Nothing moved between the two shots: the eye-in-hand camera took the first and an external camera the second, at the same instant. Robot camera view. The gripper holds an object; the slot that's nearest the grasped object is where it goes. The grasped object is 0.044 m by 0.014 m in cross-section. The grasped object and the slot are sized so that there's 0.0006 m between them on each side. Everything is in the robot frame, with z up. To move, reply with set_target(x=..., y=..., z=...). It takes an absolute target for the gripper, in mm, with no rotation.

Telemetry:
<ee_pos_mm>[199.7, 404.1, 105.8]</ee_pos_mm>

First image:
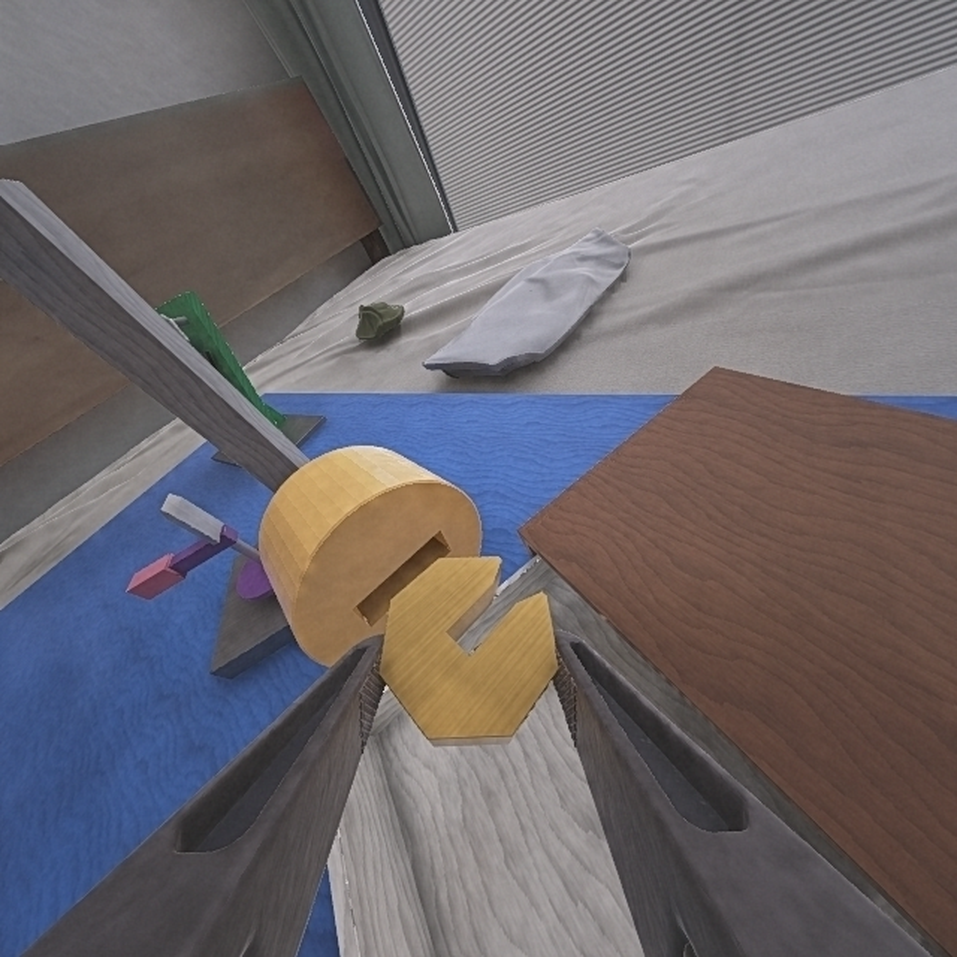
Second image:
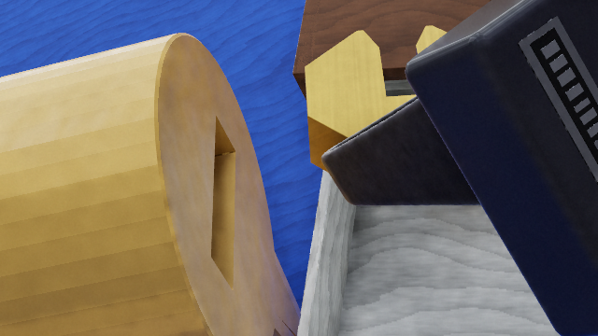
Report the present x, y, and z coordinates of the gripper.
[199.7, 404.1, 105.8]
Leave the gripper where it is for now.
set_target(x=199.7, y=404.1, z=105.8)
